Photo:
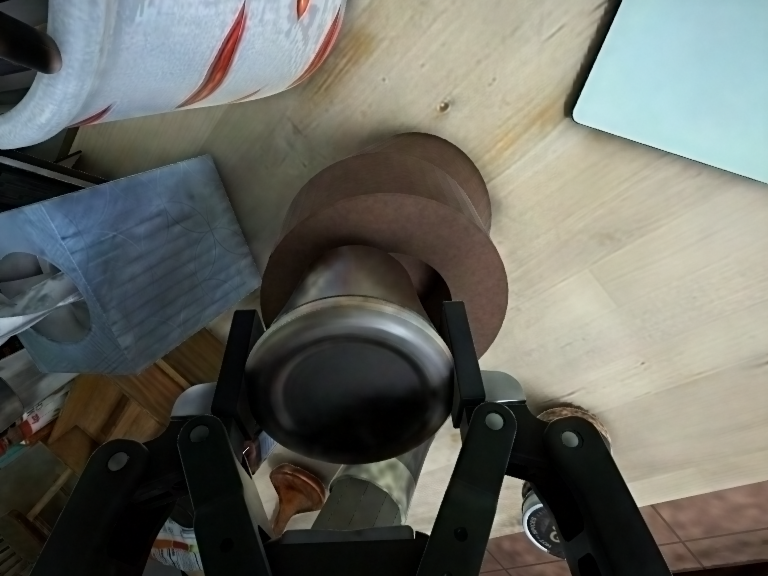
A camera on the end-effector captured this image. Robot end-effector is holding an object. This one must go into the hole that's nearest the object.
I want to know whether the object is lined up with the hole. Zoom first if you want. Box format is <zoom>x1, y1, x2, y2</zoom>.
<zoom>170, 150, 570, 550</zoom>
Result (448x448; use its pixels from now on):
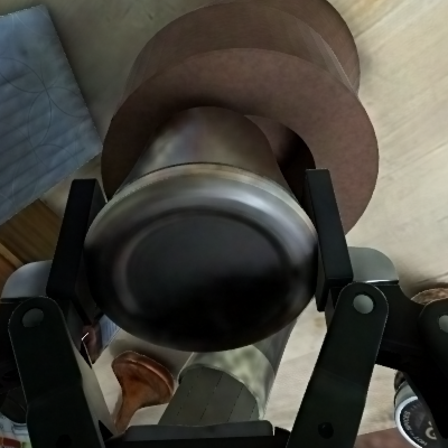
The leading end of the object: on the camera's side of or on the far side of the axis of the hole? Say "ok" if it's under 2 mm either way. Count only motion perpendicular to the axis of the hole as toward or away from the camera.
Camera's side
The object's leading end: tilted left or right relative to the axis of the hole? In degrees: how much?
0.2 degrees right
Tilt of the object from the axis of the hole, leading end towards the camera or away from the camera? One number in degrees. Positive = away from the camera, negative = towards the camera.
+2.8
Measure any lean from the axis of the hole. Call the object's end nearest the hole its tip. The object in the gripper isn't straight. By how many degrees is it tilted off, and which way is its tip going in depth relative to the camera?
2.8°, tip away from the camera
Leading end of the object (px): (208, 164)
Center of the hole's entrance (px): (241, 180)
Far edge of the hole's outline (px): (241, 237)
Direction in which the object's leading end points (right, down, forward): [-0.03, -0.50, 0.87]
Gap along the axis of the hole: 12.2 mm
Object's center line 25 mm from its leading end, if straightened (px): (207, 205)
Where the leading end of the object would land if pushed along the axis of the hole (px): (209, 147)
